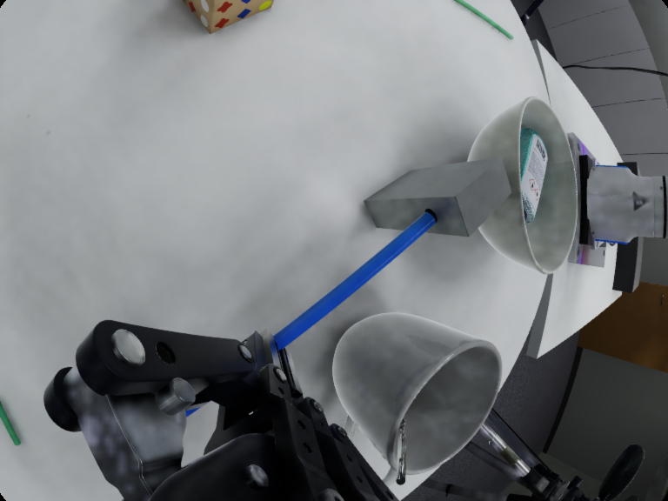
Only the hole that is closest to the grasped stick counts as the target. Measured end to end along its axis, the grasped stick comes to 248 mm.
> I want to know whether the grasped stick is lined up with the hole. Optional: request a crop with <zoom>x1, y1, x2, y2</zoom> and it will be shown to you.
<zoom>370, 180, 470, 280</zoom>
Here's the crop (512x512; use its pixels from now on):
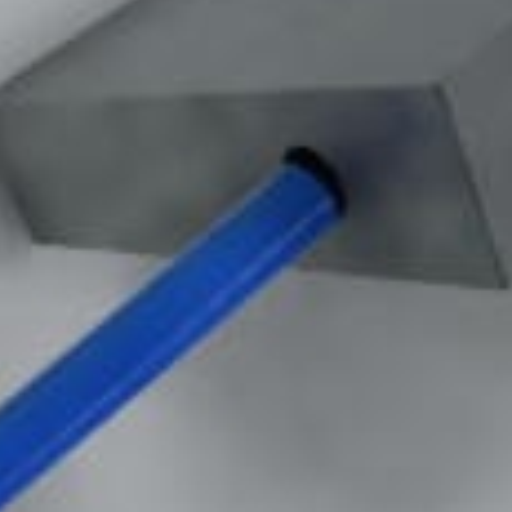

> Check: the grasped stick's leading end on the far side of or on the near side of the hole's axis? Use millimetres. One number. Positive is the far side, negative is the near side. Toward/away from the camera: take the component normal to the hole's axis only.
-1.8

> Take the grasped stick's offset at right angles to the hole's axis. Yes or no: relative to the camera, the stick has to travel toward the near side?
No

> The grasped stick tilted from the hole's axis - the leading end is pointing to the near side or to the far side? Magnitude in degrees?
near side, 10°

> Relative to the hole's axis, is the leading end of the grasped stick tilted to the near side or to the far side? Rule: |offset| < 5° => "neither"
near side

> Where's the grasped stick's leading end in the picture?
[311, 193]

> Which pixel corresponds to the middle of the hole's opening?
[314, 185]

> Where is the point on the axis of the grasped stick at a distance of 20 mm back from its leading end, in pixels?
[177, 306]

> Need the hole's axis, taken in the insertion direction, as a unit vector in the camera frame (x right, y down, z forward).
[0.78, -0.55, 0.30]

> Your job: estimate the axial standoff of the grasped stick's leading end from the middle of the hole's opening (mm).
2.4 mm

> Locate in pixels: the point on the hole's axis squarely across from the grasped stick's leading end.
[300, 196]

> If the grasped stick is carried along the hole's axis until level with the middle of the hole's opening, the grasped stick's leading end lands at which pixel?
[325, 182]

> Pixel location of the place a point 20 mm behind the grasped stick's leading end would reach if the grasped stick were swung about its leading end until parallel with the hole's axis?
[186, 294]
